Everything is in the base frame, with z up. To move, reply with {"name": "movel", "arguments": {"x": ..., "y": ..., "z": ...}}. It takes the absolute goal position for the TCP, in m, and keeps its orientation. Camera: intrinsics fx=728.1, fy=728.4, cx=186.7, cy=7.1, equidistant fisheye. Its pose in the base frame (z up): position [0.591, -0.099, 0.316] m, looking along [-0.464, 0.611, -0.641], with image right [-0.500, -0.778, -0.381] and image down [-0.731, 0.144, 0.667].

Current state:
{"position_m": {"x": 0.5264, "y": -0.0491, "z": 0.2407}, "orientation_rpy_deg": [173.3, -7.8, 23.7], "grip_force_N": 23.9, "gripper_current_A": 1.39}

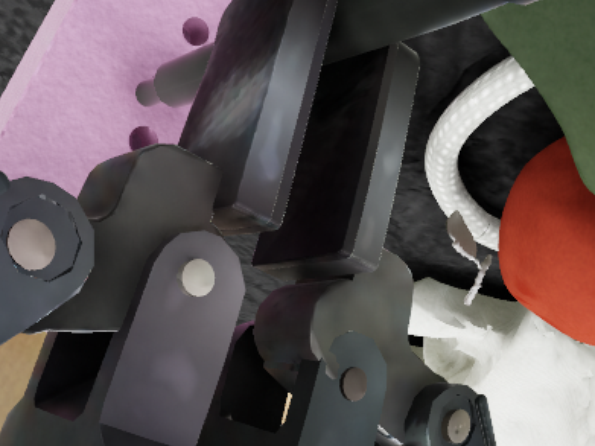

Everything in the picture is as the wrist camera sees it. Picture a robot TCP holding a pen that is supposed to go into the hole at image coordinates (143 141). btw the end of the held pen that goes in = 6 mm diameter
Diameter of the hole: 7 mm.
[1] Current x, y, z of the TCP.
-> {"x": 0.5264, "y": -0.0491, "z": 0.2407}

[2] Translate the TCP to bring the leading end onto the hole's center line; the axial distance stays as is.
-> {"name": "movel", "arguments": {"x": 0.5202, "y": -0.0494, "z": 0.2489}}
